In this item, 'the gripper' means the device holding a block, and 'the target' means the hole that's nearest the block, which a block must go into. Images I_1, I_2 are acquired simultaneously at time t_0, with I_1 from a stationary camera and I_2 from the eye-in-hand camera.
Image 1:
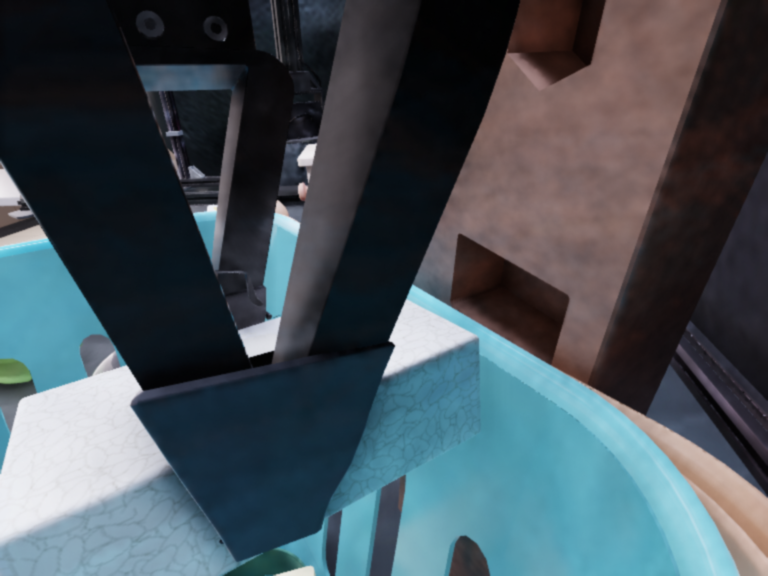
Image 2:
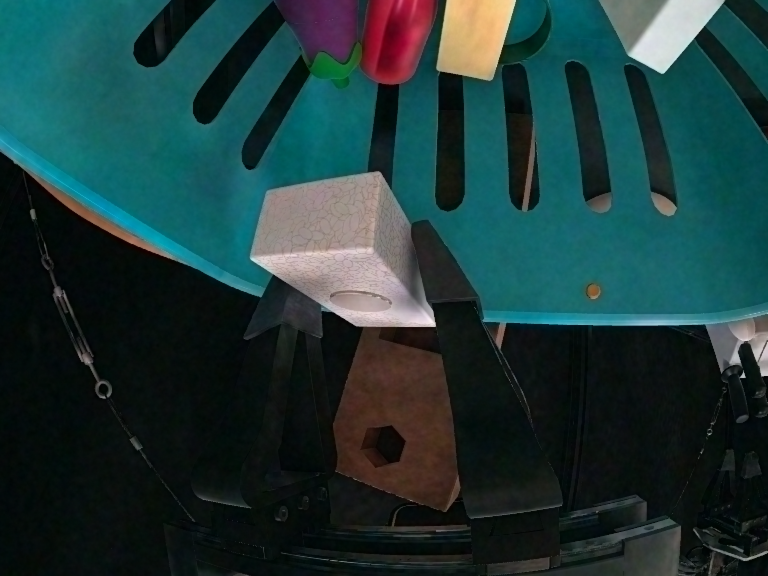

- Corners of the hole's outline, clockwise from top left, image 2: x=391, y=295, x=461, y=309, x=448, y=356, x=378, y=338

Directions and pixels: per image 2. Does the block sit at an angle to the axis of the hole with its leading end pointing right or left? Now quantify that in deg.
0°
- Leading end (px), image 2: x=397, y=301
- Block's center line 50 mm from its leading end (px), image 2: x=343, y=247
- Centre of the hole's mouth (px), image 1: x=500, y=300
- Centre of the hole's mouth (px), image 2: x=418, y=324
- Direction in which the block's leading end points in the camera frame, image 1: [0.85, -0.27, 0.46]
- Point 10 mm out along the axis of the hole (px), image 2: x=413, y=318
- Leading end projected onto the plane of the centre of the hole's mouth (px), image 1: x=509, y=317

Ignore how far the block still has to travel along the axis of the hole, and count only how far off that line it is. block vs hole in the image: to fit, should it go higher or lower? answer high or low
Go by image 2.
low

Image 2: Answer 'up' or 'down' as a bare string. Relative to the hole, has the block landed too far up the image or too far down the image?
up

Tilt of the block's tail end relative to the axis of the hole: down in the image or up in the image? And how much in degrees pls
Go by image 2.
0°
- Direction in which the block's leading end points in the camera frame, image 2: [0.33, 0.33, 0.88]

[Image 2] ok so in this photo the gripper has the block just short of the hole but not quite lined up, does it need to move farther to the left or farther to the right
farther to the right

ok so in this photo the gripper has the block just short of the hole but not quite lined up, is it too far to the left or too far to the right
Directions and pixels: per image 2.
too far to the left
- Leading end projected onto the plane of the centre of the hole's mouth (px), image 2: x=413, y=317
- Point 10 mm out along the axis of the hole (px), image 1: x=467, y=313
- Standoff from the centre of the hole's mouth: 23.8 mm
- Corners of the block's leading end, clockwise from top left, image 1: x=380, y=283, x=481, y=335, x=483, y=433, x=388, y=362

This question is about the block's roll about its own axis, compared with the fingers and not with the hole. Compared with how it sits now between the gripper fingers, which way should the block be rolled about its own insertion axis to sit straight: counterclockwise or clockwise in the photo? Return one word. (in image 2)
counterclockwise

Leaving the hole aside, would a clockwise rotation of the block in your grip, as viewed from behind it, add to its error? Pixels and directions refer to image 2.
Yes
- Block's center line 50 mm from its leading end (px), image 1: x=171, y=457
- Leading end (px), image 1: x=426, y=351

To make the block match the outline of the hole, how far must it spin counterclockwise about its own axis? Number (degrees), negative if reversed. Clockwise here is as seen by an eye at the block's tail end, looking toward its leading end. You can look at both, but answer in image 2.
-12

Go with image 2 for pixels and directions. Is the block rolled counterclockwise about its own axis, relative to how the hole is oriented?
Yes

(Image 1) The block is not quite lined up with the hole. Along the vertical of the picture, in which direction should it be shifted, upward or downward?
Upward
